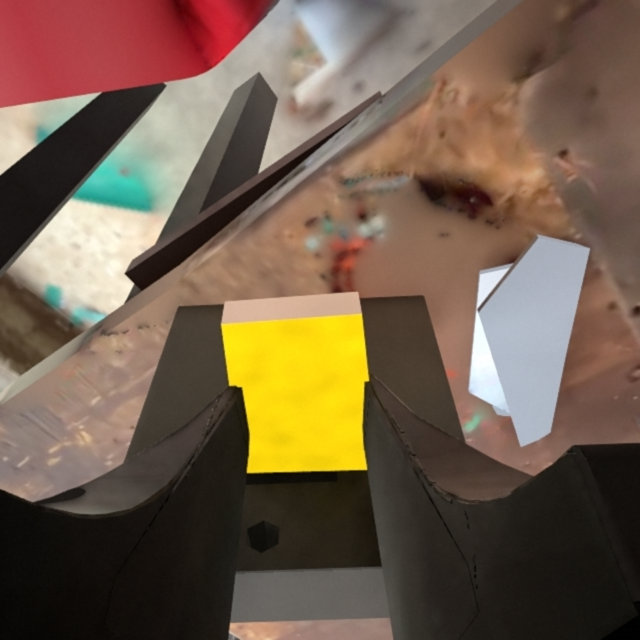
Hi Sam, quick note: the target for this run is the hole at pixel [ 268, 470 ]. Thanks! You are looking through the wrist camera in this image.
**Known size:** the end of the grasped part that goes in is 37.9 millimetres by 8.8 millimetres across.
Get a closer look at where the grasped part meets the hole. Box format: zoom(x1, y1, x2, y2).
zoom(150, 180, 540, 570)
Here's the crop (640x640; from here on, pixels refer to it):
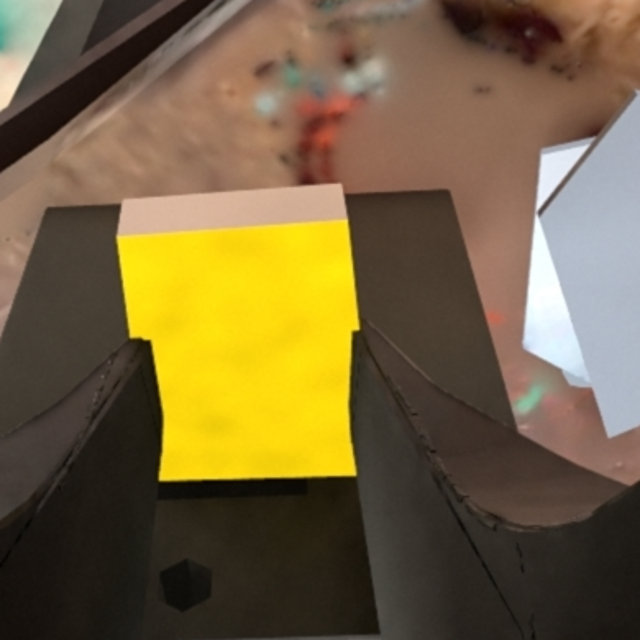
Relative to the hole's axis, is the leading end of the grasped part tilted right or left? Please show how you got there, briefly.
Leading end at x=261, y=457
50 mm back along its center line: x=261, y=220
If it were straight, that would be at x=240, y=215
The difference has a component of 20.0 px right
At about 7.13 px/mm, that's 20.0 / 7.13 = 2.8 mm
Its rear end leans asin(2.8 / 50) = 3° that way, so its leading end points left
So: left
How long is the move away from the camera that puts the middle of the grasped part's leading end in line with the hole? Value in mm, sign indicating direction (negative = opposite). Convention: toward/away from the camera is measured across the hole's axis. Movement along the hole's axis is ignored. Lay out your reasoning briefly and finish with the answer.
Leading end at x=261, y=457, hole at x=194, y=476
Gap along the axis ≈ 2.3 mm
Pushed straight in, it lands at x=262, y=466
Its miss has a component of 0.9 px farther from the camera
Scale that way ≈ 4.53 px/mm
Offset = 0.9 / 4.53 = 0.2 mm
So: -0.2
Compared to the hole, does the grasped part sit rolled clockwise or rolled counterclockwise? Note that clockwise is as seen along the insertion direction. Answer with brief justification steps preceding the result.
Across its leading end, its midline runs from x=151, y=459 to x=371, y=454
Matched to the hole, that would run from x=151, y=456 to x=371, y=457
So it's rolled about 2° counterclockwise
So: counterclockwise
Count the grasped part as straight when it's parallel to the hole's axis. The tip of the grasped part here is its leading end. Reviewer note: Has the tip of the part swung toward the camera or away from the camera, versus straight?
The tip has swung 2° away from the camera.
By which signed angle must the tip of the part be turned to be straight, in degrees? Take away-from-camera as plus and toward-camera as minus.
-2°
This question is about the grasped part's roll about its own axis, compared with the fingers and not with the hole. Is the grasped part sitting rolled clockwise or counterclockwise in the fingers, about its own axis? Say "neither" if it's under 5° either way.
neither
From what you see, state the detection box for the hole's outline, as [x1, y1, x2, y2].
[77, 450, 307, 503]
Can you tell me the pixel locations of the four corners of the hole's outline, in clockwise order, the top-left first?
x=86, y=459, x=305, y=450, x=307, y=494, x=77, y=503
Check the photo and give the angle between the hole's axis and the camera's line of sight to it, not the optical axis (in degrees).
41
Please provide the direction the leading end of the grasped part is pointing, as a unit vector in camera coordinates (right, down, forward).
[-0.01, 0.80, 0.59]
